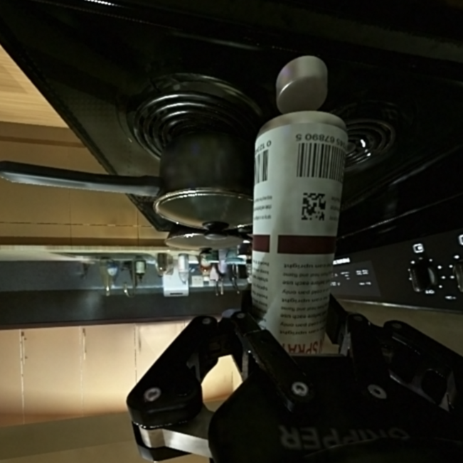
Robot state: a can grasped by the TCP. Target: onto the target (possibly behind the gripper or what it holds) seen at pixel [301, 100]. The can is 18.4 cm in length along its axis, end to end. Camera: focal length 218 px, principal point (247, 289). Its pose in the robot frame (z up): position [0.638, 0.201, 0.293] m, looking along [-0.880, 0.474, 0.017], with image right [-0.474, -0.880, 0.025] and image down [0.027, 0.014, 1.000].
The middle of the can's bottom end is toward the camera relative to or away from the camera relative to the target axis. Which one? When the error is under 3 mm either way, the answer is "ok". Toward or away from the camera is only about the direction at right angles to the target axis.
away
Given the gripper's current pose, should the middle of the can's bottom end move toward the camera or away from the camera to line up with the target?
toward
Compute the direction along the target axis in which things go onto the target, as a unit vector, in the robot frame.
[0.00, 0.00, -1.00]
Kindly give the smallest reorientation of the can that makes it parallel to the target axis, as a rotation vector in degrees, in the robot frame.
[9, 10, 0]
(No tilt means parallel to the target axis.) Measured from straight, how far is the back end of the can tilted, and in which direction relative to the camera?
12°, away from the camera
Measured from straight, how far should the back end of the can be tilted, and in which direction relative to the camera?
12°, toward the camera
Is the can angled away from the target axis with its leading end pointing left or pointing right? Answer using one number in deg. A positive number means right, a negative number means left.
6
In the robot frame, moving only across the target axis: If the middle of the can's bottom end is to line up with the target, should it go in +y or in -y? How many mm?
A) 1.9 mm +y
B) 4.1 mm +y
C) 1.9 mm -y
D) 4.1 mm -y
D
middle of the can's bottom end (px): (300, 133)
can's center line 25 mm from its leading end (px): (297, 179)
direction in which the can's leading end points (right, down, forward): [0.02, -0.97, -0.24]
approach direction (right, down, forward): [-0.02, -1.00, -0.02]
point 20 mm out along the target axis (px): (302, 138)
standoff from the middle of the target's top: 8.0 mm
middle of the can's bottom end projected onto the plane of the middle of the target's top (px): (300, 119)
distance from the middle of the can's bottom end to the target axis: 13.9 mm
